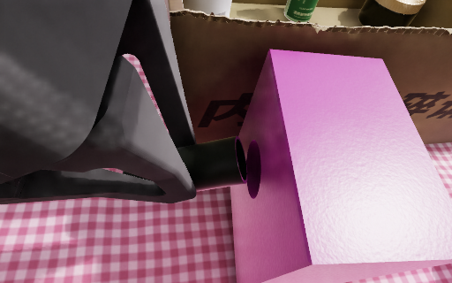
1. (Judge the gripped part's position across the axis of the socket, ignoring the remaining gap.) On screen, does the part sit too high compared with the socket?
Yes
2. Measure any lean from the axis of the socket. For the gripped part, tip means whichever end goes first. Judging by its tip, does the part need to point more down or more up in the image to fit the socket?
down
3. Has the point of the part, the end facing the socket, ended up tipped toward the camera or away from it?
Toward the camera
